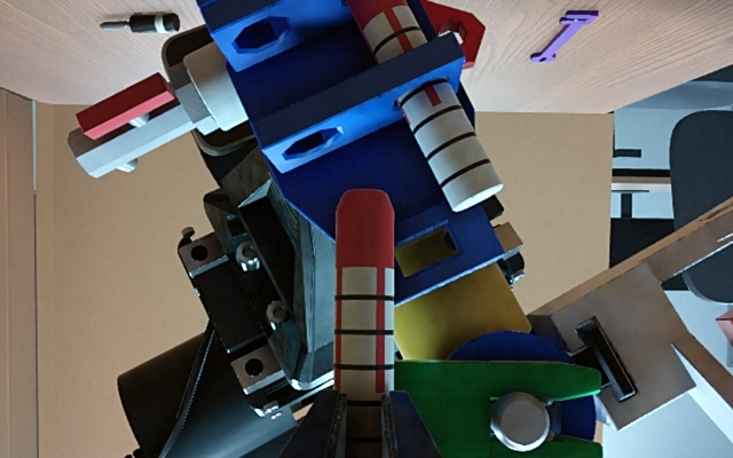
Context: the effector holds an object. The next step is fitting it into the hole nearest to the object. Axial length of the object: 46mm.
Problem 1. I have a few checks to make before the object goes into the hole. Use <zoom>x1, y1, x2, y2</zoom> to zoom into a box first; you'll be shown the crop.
<zoom>140, 18, 580, 458</zoom>
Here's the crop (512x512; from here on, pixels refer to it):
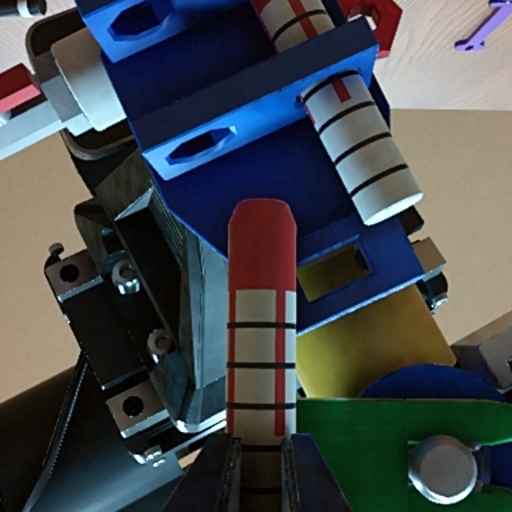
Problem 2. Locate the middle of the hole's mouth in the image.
[201, 145]
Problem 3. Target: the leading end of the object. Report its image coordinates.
[262, 203]
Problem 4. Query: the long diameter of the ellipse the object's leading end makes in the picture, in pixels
58
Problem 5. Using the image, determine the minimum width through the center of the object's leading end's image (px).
12
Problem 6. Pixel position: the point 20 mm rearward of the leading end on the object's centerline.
[260, 354]
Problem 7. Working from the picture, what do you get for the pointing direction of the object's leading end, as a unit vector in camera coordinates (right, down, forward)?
[0.01, -0.99, 0.15]
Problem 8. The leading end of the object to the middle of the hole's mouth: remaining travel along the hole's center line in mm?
12.5 mm
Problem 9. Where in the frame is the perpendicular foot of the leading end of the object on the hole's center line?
[238, 223]
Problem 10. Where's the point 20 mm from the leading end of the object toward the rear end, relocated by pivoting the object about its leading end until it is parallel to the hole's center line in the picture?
[328, 339]
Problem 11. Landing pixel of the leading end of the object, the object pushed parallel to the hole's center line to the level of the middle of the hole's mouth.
[222, 120]
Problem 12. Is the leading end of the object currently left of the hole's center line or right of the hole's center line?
right
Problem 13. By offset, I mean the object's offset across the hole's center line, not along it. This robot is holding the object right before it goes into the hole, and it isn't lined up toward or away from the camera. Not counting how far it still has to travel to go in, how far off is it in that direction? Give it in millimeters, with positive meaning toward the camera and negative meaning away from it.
+6.2 mm
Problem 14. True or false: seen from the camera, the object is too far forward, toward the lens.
True
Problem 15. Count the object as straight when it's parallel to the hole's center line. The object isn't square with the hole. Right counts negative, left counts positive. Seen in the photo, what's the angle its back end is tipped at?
25.9°
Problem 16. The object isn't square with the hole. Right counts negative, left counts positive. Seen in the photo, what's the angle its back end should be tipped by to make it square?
-25.9°
